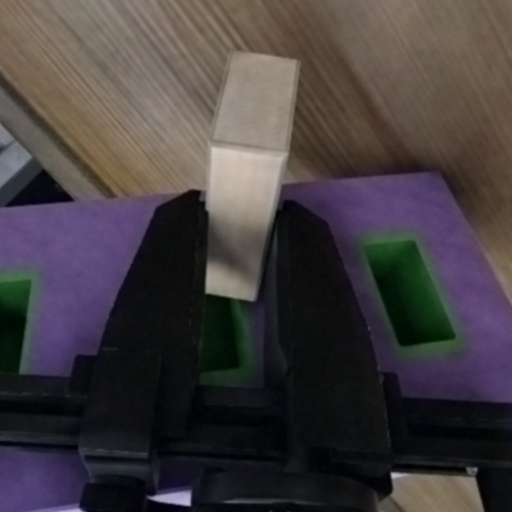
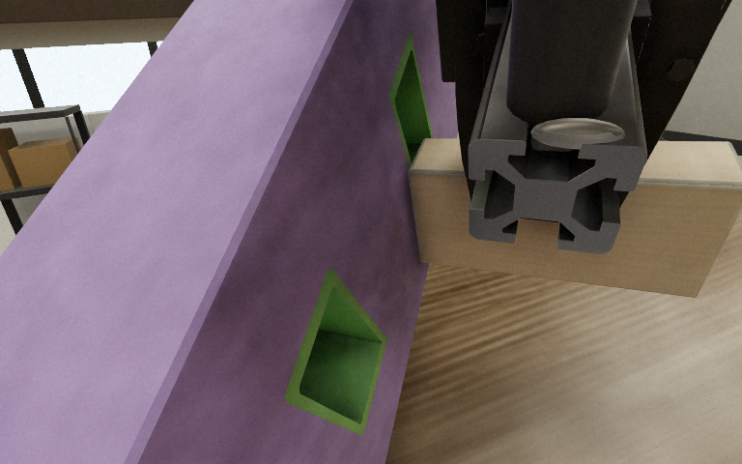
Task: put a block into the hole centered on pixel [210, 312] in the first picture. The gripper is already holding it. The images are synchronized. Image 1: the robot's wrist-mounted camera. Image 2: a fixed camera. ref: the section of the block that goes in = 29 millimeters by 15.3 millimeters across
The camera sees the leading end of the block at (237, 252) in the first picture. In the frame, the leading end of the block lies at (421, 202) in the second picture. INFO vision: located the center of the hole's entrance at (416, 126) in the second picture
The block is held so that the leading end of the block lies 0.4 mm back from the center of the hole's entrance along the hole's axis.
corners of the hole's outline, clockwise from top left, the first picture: (175, 264), (232, 258), (250, 366), (184, 375)
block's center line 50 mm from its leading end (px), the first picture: (252, 133)
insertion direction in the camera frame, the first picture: [-0.05, 0.68, 0.73]
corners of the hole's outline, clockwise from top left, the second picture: (411, 47), (432, 144), (420, 193), (393, 101)
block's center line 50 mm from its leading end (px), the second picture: (651, 218)
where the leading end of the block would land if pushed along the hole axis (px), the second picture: (419, 202)
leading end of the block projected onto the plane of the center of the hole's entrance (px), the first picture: (237, 252)
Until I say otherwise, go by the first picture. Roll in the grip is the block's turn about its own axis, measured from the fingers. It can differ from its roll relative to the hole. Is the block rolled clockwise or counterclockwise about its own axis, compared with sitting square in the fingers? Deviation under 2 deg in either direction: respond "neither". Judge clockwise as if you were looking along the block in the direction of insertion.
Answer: clockwise
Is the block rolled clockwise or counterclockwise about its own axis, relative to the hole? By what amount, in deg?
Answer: clockwise, 17 deg
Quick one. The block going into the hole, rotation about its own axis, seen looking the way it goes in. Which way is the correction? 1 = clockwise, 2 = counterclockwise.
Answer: 2
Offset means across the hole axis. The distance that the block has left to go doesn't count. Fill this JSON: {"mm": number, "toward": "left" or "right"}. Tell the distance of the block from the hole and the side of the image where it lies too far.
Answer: {"mm": 5.8, "toward": "right"}
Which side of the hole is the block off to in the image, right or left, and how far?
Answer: Right, 5.8 mm
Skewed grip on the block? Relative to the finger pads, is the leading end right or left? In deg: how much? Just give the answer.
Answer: 0 deg
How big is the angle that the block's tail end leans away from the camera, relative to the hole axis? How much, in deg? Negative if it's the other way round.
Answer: 0
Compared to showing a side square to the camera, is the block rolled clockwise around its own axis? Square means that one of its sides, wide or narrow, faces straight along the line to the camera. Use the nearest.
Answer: yes
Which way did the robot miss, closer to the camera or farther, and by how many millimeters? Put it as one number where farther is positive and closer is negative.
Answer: +18.4 mm
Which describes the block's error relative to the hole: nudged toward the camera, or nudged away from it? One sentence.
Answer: It's nudged away from the camera.
